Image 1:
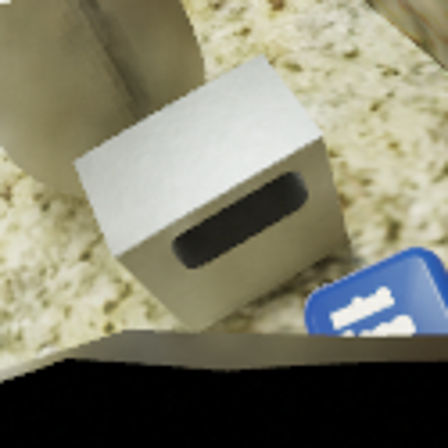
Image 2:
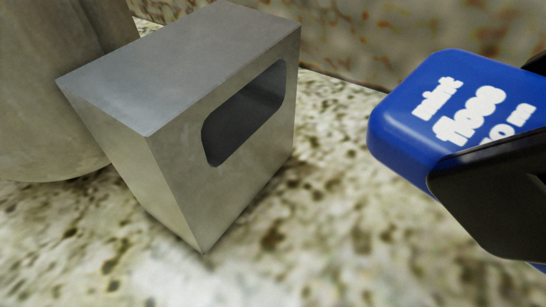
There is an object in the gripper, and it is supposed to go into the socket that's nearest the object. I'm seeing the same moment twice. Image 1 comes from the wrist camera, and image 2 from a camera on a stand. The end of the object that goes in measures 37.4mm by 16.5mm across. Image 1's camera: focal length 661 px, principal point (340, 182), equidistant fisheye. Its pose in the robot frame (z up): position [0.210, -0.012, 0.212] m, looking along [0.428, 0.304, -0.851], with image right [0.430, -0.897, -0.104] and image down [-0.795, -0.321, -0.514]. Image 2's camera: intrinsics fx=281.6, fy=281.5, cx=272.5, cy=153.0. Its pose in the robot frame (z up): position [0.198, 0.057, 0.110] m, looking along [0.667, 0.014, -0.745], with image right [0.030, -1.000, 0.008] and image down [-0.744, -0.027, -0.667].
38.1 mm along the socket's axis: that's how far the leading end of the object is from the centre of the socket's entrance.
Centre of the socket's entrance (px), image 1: (241, 221)
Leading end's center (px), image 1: (369, 274)
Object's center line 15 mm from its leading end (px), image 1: (388, 328)
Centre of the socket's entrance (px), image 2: (250, 111)
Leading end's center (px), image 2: (397, 95)
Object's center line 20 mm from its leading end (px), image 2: (470, 130)
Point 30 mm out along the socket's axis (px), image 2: (334, 150)
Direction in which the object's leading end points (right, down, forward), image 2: [-0.66, -0.54, 0.52]
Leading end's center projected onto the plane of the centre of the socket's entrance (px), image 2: (284, 54)
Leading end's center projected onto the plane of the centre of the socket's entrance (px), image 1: (294, 167)
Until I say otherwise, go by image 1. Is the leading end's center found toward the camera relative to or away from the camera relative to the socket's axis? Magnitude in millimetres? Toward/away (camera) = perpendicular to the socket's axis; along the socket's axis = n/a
Toward, 8.9 mm
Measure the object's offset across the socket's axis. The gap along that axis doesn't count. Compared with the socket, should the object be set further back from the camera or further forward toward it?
Further back
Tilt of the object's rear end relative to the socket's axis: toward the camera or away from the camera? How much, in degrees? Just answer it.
Toward, 3 degrees
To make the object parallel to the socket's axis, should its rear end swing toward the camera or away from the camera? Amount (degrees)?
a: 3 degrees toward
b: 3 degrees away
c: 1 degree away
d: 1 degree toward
b
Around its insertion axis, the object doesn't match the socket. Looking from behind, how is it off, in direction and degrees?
Counter-clockwise by 13°
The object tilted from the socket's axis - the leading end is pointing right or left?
Right
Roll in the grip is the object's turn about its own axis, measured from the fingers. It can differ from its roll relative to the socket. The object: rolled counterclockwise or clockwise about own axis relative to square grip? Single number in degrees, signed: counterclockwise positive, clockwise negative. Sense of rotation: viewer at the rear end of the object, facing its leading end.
+2
